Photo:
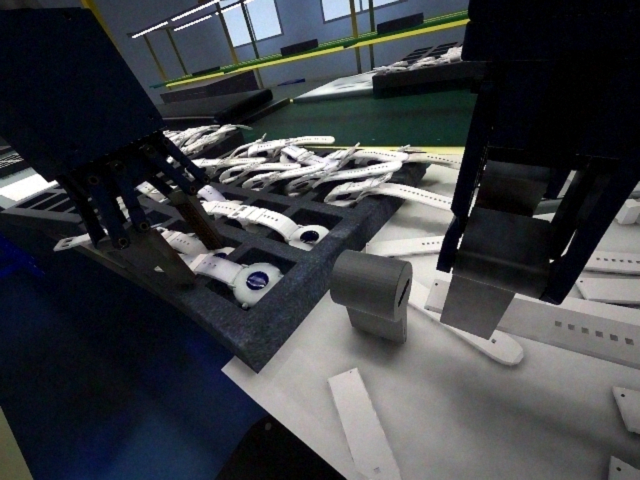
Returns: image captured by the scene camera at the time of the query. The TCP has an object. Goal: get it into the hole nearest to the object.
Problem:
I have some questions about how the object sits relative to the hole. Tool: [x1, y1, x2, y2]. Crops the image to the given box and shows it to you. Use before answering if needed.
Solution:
[330, 160, 610, 440]
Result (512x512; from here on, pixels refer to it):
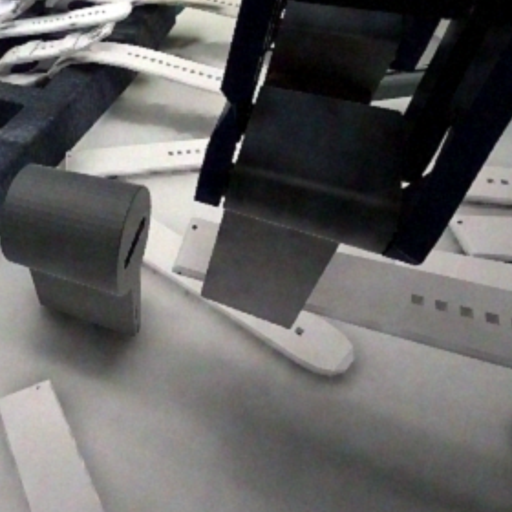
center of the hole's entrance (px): (135, 240)
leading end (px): (181, 243)
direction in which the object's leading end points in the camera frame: [-0.84, -0.17, 0.52]
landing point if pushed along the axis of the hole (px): (129, 230)
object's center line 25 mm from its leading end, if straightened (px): (276, 266)
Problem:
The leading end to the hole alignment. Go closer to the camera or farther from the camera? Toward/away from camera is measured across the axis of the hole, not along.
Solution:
farther
